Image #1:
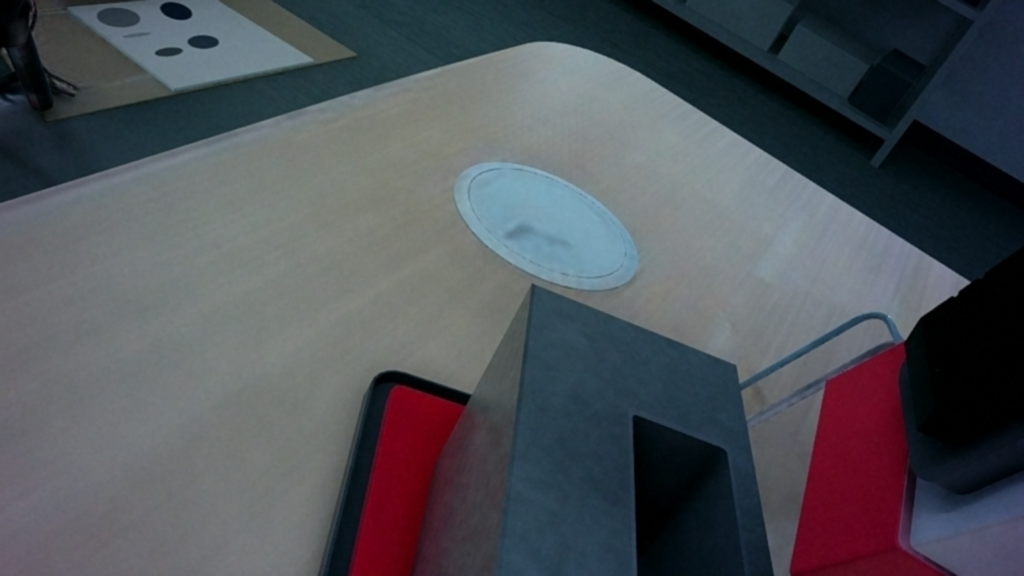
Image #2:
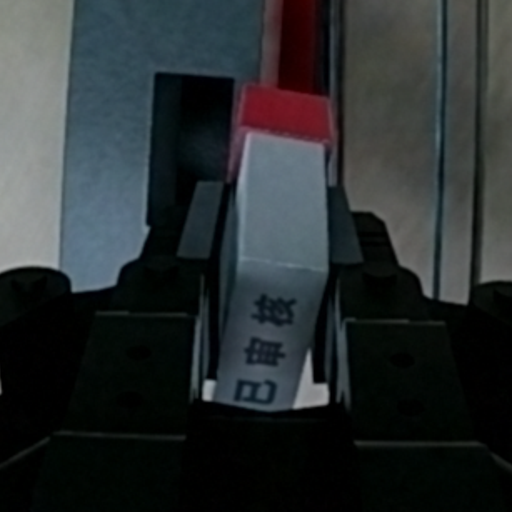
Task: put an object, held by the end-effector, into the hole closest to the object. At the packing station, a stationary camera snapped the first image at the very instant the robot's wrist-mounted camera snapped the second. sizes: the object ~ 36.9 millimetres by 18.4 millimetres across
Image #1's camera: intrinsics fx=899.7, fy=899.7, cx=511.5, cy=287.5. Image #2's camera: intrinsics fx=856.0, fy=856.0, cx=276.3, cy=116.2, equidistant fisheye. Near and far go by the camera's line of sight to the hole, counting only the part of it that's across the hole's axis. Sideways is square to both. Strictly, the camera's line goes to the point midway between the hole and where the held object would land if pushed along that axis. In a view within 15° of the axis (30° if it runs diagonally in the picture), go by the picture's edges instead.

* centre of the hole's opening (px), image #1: (687, 511)
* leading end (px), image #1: (853, 497)
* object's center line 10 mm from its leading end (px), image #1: (899, 481)
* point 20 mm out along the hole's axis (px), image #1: (750, 434)
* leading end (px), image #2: (272, 166)
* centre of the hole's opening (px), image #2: (189, 153)
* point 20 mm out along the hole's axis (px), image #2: (172, 159)
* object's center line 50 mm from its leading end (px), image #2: (266, 300)
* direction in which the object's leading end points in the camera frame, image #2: [0.01, -0.40, 0.91]
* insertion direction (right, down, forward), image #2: [0.08, -0.02, 1.00]
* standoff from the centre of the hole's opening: 16 mm
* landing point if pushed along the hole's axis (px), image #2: (277, 160)
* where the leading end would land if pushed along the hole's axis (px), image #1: (798, 553)
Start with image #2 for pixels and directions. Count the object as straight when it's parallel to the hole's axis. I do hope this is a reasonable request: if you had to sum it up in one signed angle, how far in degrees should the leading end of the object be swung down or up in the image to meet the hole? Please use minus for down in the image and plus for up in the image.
-22°
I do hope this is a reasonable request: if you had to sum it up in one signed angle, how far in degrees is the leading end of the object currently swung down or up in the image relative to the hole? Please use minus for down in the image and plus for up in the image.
+22°
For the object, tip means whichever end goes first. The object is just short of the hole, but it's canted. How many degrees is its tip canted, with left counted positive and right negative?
+3°
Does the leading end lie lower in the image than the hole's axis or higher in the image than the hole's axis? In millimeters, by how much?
lower, 2 mm
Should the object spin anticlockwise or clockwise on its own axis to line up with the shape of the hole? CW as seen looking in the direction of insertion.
anticlockwise
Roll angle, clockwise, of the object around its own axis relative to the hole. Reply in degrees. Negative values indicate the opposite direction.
7
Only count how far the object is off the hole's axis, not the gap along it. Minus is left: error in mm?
21 mm
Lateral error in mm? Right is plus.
21 mm
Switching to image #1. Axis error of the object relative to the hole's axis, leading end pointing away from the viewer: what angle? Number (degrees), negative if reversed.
16
